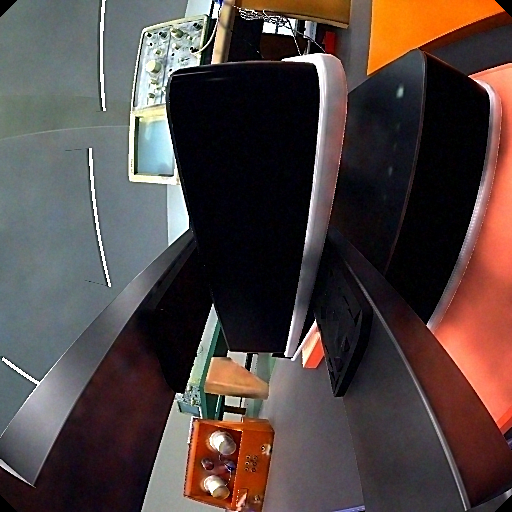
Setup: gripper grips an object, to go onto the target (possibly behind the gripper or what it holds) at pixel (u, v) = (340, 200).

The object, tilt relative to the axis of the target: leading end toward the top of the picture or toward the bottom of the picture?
up
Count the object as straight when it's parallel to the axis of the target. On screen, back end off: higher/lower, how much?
Lower, 8°
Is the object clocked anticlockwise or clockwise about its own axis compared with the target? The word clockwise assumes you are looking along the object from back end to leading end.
clockwise
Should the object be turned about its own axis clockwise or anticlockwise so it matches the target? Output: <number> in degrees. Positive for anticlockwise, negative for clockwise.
22
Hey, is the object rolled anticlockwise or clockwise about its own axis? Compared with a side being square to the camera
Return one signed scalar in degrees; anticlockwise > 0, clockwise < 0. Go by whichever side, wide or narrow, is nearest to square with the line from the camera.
-31
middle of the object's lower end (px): (298, 192)
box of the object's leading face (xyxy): [284, 57, 359, 362]
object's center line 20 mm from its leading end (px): (252, 191)
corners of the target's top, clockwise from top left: (331, 105), (424, 38), (332, 383), (303, 260)
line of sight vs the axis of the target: 73°
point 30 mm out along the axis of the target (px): (274, 188)
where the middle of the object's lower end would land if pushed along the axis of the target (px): (340, 199)
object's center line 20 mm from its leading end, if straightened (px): (252, 185)
